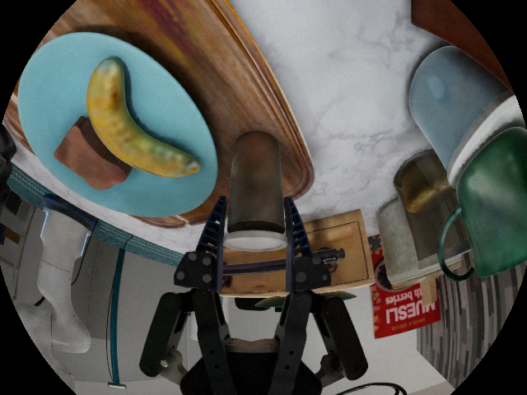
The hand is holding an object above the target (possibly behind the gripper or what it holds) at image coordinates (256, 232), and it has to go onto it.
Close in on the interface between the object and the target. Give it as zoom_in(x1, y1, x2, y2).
zoom_in(200, 170, 310, 280)
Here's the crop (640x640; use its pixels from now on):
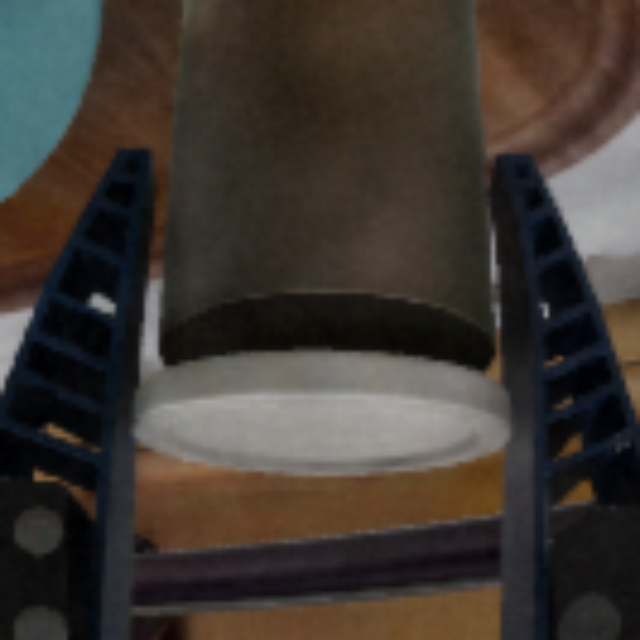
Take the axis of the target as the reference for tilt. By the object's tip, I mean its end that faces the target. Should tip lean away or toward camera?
away
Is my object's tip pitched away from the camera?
No.
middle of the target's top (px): (326, 361)
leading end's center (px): (322, 400)
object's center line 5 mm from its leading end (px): (321, 443)
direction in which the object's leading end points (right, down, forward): [0.00, -0.90, 0.44]
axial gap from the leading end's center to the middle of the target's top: 4.6 mm
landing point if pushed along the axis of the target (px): (322, 362)
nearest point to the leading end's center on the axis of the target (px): (326, 399)
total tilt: 5°
